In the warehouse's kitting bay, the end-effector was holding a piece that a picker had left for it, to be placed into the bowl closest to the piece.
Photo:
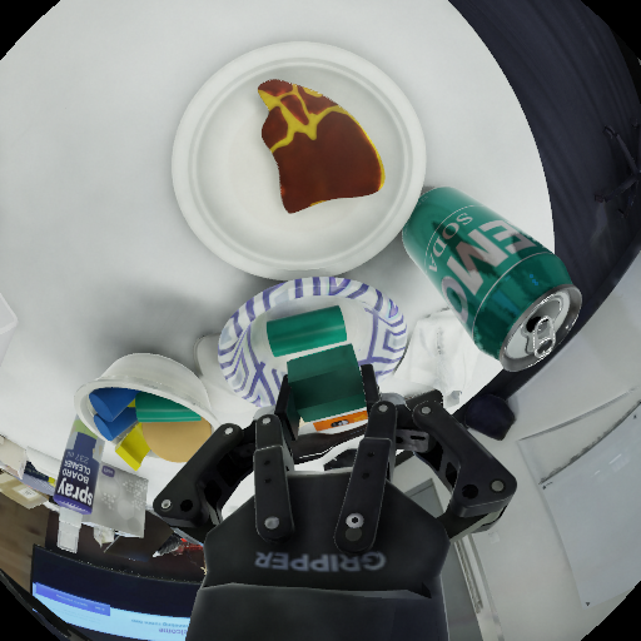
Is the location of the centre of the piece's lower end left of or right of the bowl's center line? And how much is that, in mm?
right, 5.5 mm

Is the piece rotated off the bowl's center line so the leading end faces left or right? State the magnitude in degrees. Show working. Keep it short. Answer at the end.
Leading end at (324, 358)
30 mm back along its center line: (331, 396)
If it were straight, that would be at (332, 396)
The difference has a component of 0.9 px left
At about 1.7 px/mm, that's 0.9 / 1.7 = 0.5 mm
Its tail end leans asin(0.5 / 30) = 1° that way, so its leading end points right
Answer: right, 1°

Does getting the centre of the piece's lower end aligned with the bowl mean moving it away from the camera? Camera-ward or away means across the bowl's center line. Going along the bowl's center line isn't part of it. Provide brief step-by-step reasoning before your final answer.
Leading end at (324, 358), bowl at (316, 362)
Gap along the axis ≈ 22.3 mm
Pushed straight in, it lands at (318, 335)
Its miss has a component of 25.8 px towards the camera
Scale that way ≈ 0.91 px/mm
Offset = 25.8 / 0.91 = 28.4 mm
Answer: yes

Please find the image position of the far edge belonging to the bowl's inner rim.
(326, 404)

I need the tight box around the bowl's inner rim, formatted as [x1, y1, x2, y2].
[233, 295, 395, 406]

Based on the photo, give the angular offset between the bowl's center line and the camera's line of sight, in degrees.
50°

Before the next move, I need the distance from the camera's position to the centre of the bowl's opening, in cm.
22.3 cm

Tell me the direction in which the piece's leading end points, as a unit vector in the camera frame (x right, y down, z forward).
[-0.14, -0.64, 0.75]

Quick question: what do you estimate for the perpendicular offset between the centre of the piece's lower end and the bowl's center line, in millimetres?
29.0 mm
